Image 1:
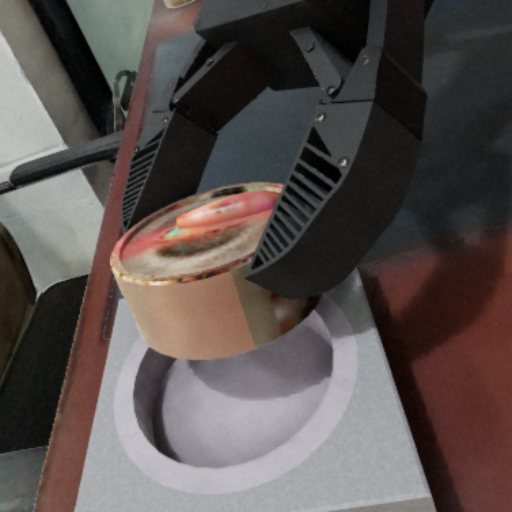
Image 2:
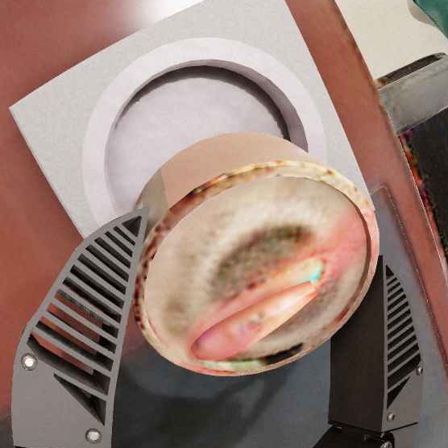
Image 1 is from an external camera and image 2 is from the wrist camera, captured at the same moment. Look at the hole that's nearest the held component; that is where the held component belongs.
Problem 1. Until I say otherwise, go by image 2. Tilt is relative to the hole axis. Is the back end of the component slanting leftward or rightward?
It slants rightward.
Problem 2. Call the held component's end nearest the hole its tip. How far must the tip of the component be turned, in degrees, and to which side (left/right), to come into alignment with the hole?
3 degrees, right
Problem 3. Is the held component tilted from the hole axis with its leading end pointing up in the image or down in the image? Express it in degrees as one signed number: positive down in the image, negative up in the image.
-12
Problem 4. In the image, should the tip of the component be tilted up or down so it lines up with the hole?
down
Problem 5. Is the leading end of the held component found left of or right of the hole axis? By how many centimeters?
0.7 cm right
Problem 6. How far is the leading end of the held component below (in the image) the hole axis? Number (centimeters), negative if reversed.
2.4
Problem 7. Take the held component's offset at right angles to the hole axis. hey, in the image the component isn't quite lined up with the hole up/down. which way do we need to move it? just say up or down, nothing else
up
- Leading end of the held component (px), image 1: (229, 296)
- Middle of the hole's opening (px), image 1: (228, 364)
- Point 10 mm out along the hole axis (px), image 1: (218, 347)
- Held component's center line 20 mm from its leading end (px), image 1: (215, 253)
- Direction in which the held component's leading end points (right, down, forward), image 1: [0.31, 0.90, 0.29]
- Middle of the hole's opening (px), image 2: (210, 165)
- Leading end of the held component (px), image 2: (236, 235)
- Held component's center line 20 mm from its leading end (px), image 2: (254, 266)
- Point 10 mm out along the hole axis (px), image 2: (215, 169)
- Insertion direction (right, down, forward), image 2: [-0.28, -0.19, 0.94]
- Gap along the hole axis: 0.9 cm
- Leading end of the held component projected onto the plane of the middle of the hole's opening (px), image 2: (230, 227)
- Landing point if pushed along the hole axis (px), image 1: (237, 312)
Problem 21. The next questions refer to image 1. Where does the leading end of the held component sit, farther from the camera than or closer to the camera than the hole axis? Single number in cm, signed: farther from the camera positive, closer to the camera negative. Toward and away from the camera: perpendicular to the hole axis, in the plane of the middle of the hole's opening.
2.2
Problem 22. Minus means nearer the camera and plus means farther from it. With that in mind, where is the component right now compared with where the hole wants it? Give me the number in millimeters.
+22 mm
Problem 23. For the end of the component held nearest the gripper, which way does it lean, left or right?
right
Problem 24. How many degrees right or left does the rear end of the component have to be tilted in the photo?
7° left.
